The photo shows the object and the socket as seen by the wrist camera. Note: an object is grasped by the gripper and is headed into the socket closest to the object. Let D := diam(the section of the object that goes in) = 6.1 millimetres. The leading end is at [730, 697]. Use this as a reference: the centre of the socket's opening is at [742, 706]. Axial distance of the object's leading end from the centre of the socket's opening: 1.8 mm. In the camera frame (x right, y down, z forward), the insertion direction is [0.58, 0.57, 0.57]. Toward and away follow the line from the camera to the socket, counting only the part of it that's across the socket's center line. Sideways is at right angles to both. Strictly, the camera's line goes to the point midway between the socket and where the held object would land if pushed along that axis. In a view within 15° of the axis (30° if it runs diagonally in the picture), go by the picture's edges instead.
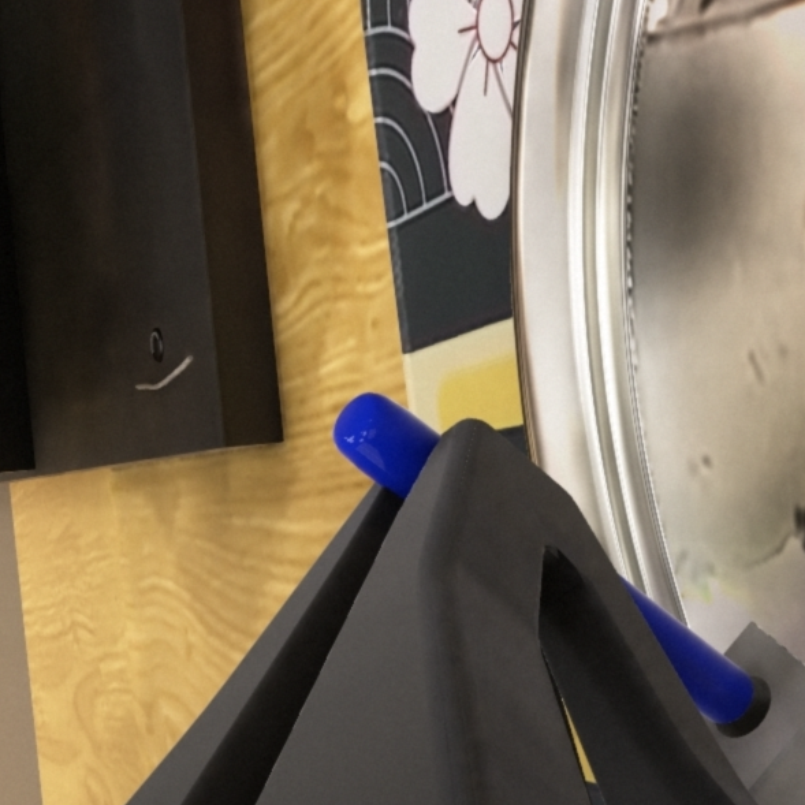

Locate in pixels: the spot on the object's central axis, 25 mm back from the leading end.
[584, 589]

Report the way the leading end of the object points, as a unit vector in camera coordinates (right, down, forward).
[0.58, 0.53, 0.62]

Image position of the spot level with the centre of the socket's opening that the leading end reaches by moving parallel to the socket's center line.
[740, 705]

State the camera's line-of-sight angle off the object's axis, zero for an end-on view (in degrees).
42.6

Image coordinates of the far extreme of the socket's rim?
[723, 691]

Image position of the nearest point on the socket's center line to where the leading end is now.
[732, 698]

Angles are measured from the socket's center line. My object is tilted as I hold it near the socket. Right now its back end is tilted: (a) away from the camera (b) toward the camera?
b
